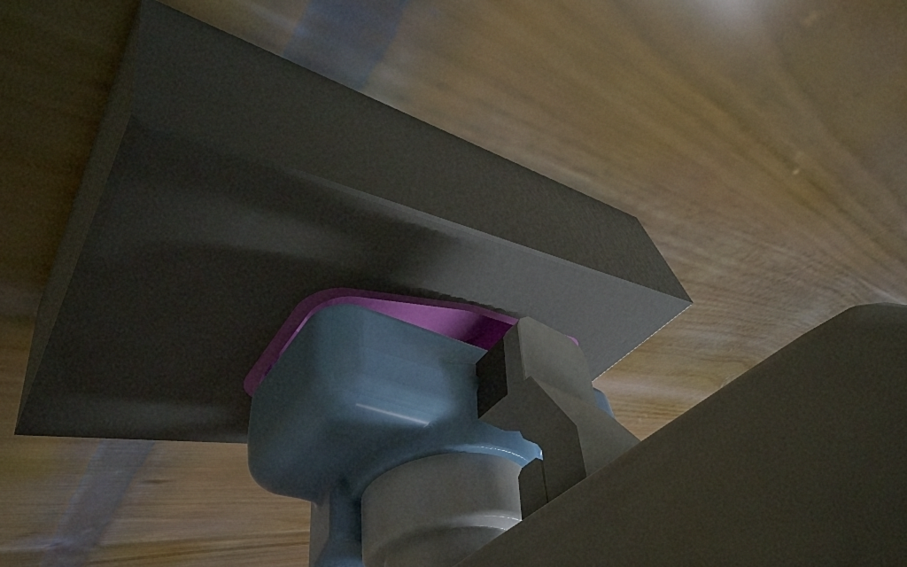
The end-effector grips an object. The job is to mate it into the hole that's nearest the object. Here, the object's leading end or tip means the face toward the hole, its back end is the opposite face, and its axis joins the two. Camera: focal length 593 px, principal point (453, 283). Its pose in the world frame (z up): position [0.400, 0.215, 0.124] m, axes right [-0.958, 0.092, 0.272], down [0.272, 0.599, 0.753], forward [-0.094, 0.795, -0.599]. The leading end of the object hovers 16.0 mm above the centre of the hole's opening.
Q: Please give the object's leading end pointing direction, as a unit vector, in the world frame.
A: [-0.13, 0.12, -0.98]
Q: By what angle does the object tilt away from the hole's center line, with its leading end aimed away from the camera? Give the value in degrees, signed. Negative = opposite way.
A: 7
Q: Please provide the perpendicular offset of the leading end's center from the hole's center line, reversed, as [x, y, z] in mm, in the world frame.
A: [1.2, 12.6, 0.0]
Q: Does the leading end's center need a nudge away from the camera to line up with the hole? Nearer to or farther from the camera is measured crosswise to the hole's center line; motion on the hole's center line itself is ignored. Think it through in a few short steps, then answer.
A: Leading end at (433, 401), hole at (421, 373)
Gap along the axis ≈ 16.0 mm
Pushed straight in, it lands at (418, 349)
Its miss has a component of 23.5 px toward the camera
Scale that way ≈ 1.86 px/mm
Offset = 23.5 / 1.86 = 12.6 mm
=> Yes
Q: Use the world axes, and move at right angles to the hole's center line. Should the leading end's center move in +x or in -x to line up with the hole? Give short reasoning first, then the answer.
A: Move right ≈ -1.2 mm, along [-1.00, 0.00, 0.00]
Move away from the camera ≈ 12.6 mm, along [0.00, 1.00, 0.00]
x: -1.2 × -1.0 + 12.6 × 0.0 = 1.2 mm
=> +x
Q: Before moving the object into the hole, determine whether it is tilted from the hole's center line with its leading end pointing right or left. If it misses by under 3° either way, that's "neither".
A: Right
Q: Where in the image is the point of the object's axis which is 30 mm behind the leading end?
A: (449, 518)
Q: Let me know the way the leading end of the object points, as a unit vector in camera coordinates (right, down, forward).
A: [-0.13, -0.70, 0.70]
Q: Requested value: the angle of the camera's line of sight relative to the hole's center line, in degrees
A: 60°
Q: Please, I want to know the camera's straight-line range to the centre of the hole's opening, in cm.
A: 17.1 cm
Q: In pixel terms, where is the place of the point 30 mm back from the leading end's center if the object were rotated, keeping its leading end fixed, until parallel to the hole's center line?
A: (468, 519)
